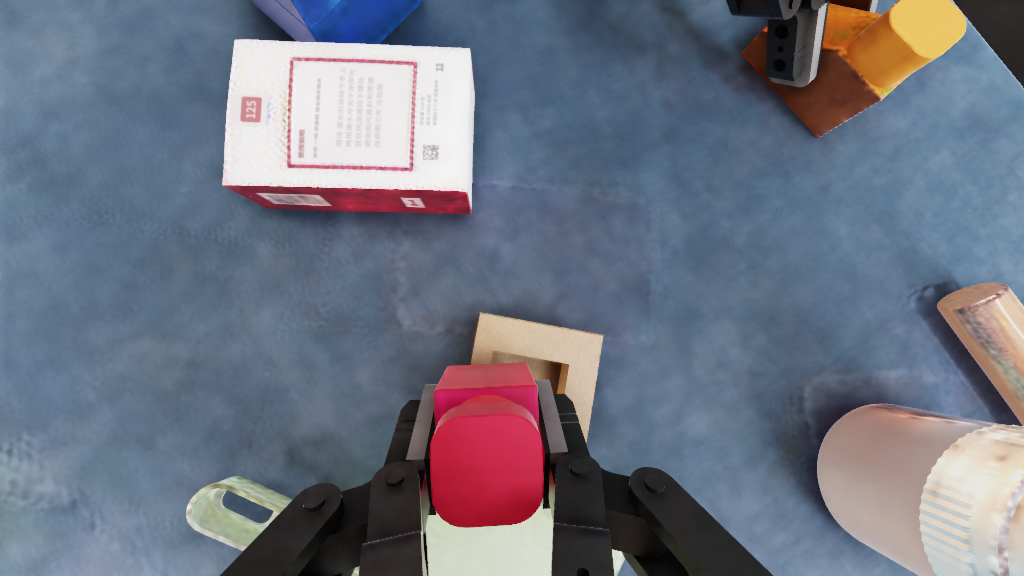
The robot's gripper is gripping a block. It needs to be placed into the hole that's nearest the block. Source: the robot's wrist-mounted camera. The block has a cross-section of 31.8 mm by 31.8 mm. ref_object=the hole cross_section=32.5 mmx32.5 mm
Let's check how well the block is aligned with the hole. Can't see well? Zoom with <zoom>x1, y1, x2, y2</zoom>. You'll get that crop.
<zoom>320, 276, 620, 576</zoom>
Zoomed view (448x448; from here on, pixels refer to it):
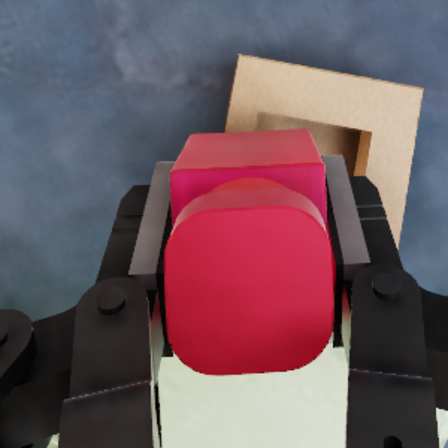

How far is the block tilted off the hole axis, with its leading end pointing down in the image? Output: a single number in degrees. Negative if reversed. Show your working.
Leading end at x=252, y=191
50 mm back along its center line: x=249, y=269
If it were straight, that would be at x=246, y=238
The difference has a component of 31.3 px down in the image
At about 5.61 px/mm, that's 31.3 / 5.61 = 5.6 mm
Its back end leans asin(5.6 / 50) = 6° that way, so its leading end points up in the image
Final answer: -6

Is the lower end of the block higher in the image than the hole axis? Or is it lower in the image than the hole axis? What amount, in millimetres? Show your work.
Leading end at x=252, y=191, hole at x=304, y=180
Gap along the axis ≈ 5.6 mm
Pushed straight in, it lands at x=252, y=187
Its miss has a component of 7.1 px down in the image
Scale that way ≈ 3.72 px/mm
Offset = 7.1 / 3.72 = 1.9 mm
Final answer: 1.9 mm lower

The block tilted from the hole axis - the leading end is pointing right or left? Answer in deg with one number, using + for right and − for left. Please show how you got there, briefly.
Leading end at x=252, y=191
50 mm back along its center line: x=249, y=269
If it were straight, that would be at x=246, y=238
The difference has a component of 3.1 px right
At about 5.43 px/mm, that's 3.1 / 5.43 = 0.6 mm
Its back end leans asin(0.6 / 50) = 1° that way, so its leading end points left
Final answer: -1

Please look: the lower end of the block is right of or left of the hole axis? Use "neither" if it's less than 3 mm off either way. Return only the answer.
left

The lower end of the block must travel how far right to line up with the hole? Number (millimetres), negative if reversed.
14.3

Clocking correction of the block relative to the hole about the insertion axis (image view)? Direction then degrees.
CW 13 deg
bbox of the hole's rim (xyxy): [235, 110, 372, 250]
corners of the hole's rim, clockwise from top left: x=257, y=110, x=372, y=131, x=352, y=250, x=235, y=229
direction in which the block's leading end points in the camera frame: [-0.05, -0.01, 1.00]
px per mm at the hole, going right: 3.6
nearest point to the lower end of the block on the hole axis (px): x=306, y=183
